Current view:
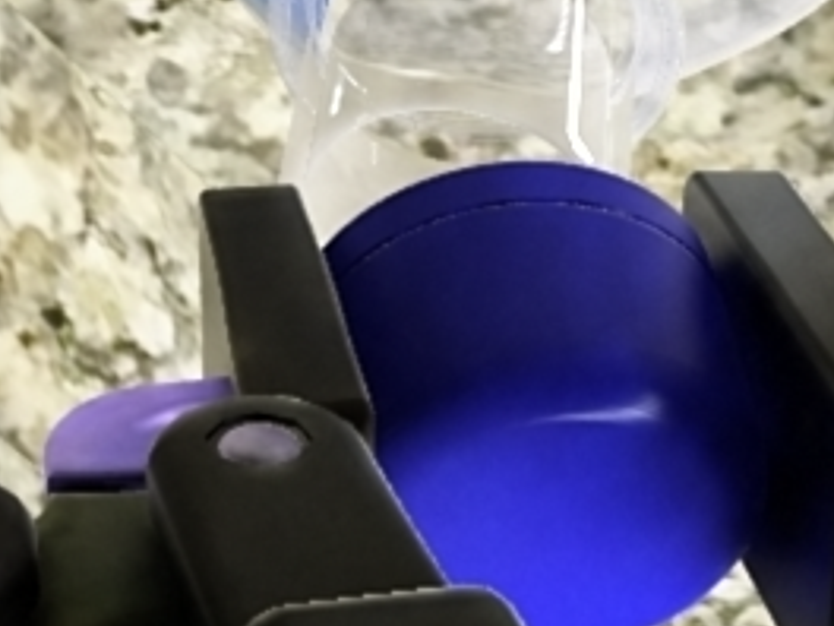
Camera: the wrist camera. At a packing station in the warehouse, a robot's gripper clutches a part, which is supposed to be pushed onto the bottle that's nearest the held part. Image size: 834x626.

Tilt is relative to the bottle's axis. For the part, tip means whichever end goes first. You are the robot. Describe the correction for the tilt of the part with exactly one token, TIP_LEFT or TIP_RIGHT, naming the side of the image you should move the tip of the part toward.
TIP_RIGHT
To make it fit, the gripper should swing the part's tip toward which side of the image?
Right
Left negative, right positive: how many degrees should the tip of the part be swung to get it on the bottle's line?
13.6°
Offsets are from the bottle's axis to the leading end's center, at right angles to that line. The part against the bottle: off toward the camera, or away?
away
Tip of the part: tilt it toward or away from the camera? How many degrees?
Toward, 1.5°
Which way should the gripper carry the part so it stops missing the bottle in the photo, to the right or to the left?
It should carry it to the left.
